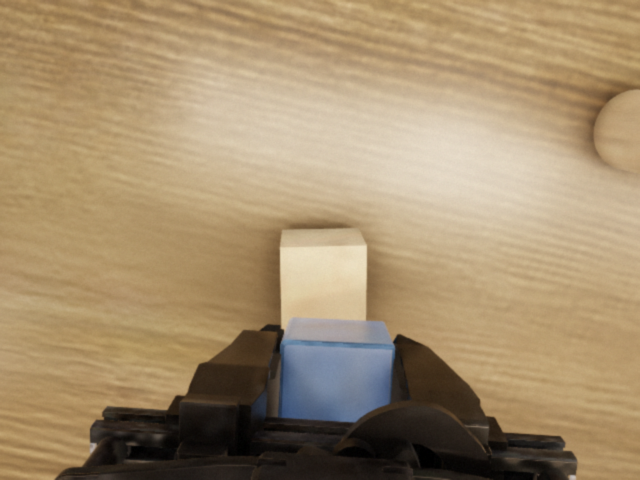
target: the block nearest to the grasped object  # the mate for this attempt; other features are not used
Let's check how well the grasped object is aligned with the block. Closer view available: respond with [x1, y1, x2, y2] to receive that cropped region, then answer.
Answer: [200, 170, 510, 480]
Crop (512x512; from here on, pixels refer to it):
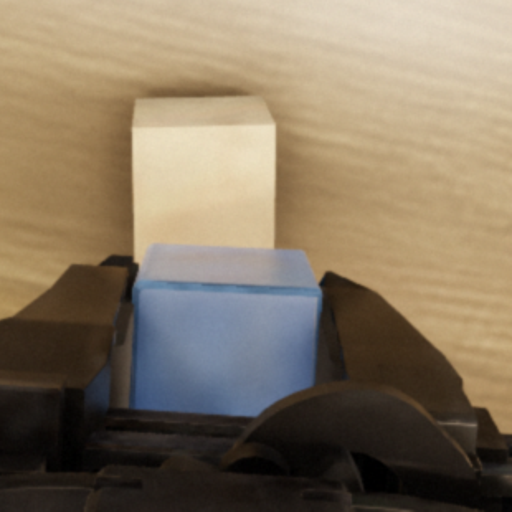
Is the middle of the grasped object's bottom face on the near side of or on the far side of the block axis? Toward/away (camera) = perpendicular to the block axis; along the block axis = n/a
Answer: Far side
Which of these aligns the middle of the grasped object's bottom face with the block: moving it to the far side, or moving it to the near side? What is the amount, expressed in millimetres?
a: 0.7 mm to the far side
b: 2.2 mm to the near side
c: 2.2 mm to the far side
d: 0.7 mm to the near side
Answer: d
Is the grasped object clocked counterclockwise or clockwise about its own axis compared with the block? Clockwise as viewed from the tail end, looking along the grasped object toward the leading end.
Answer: Clockwise
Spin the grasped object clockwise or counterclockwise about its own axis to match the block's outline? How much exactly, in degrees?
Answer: Counterclockwise, 3°
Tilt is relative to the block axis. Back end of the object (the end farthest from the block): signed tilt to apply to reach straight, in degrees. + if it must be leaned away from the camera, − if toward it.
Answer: 10°
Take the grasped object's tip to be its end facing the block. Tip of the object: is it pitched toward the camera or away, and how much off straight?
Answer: Away, 10°
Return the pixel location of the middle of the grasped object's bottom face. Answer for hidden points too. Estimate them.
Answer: [222, 325]
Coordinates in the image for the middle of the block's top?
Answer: [204, 267]
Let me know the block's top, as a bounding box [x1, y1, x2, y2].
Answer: [130, 124, 276, 402]
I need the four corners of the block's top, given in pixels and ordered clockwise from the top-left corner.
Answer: [130, 126], [276, 124], [273, 398], [136, 402]
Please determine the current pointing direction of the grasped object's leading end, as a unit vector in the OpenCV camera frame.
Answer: [0.02, -0.07, 1.00]
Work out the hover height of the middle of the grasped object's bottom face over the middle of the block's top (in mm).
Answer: 27.3 mm
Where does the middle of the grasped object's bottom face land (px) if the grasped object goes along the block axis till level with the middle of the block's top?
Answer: [214, 269]
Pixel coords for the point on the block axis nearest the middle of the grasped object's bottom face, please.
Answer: [211, 323]
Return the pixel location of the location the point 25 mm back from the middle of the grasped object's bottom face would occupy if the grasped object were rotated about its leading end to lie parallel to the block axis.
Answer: [231, 393]
